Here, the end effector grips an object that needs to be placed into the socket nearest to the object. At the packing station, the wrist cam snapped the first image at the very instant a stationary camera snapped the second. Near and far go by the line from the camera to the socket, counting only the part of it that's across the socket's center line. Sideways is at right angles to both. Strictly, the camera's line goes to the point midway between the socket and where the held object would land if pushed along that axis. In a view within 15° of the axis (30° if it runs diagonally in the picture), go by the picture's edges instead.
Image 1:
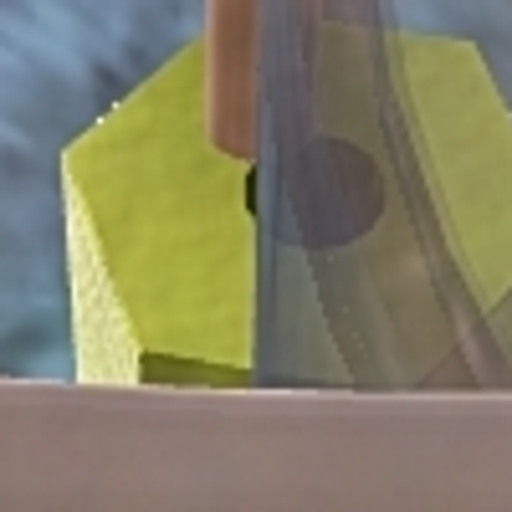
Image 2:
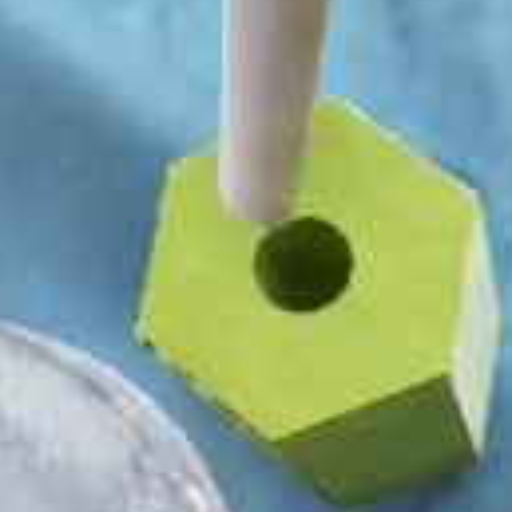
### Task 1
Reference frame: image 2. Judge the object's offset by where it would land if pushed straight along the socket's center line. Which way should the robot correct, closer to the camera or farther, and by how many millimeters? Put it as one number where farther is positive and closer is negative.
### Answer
-4 mm
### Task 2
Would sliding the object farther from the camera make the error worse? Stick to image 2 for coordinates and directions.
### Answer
Yes
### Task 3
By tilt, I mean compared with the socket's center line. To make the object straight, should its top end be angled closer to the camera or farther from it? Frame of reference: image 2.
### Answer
It should be angled farther from the camera.
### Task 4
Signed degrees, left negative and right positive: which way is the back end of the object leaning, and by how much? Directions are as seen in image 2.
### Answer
+10.9°
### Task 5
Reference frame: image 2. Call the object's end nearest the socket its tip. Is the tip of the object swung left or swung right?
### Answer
It's swung left.
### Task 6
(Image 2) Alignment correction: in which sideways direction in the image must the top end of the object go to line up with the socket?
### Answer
Left
